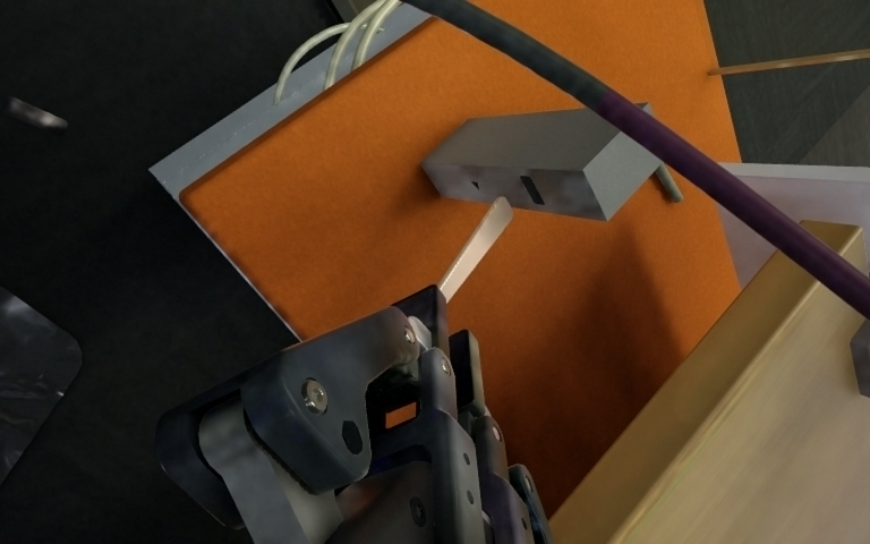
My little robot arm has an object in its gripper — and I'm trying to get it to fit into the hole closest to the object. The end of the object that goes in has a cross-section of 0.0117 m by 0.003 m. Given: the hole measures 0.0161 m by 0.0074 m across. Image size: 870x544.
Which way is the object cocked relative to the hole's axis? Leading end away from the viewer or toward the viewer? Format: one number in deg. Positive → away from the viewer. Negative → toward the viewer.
18
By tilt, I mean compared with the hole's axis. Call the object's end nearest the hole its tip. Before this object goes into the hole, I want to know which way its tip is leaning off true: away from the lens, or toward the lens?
Away from the lens
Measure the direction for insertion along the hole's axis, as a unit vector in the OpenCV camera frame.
[0.69, -0.68, 0.25]
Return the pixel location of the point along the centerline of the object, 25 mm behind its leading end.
[481, 240]
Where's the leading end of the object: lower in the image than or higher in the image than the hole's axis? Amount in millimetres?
3.3 mm higher
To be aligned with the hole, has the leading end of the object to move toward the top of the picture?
no
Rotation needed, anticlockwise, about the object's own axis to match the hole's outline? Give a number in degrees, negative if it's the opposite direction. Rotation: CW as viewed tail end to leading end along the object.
-1
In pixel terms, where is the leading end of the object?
[507, 204]
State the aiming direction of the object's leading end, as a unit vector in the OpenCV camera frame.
[0.51, -0.67, 0.53]
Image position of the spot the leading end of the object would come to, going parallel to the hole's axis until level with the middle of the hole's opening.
[524, 187]
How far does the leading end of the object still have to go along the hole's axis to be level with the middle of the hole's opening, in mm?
11.8 mm
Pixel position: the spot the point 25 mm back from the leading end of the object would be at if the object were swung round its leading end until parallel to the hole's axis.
[469, 242]
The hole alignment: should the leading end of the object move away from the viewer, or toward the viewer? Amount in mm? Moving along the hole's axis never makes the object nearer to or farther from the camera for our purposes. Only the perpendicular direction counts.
3.0 mm toward
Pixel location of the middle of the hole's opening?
[532, 190]
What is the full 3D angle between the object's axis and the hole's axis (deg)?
19
